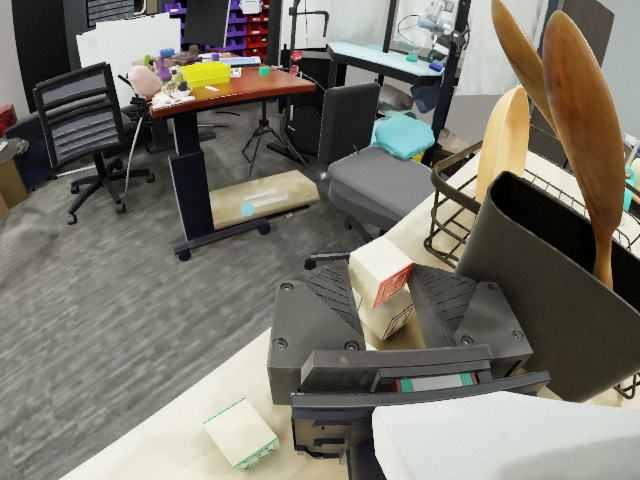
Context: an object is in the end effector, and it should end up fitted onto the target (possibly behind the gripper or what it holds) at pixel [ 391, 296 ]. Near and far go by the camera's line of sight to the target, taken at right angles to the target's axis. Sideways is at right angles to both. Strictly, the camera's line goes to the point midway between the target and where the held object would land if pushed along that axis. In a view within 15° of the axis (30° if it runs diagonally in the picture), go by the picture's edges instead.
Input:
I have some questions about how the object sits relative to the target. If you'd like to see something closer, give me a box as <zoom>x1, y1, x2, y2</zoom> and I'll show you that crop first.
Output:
<zoom>310, 210, 460, 360</zoom>
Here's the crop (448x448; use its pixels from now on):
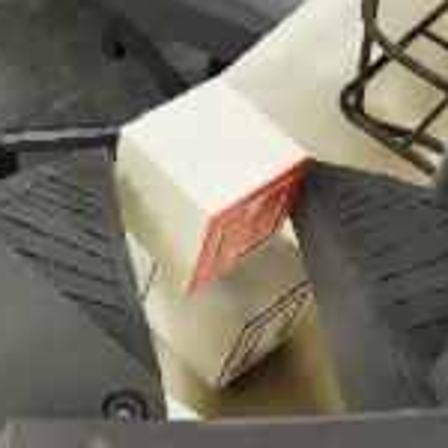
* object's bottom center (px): (193, 223)
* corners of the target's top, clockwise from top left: (158, 244), (240, 194), (325, 270), (245, 329)
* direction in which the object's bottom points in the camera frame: [-0.03, 0.71, 0.71]
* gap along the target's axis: 9 mm
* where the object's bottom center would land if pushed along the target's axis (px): (185, 246)
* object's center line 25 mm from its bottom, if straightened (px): (217, 149)
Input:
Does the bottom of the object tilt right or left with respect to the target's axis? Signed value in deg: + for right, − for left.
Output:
2
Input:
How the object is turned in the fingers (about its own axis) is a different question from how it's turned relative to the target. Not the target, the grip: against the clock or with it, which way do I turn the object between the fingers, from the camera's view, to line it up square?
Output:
with
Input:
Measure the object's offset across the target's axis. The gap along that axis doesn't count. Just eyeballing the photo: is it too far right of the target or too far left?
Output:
It's too far left.
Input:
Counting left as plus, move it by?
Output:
-14 mm
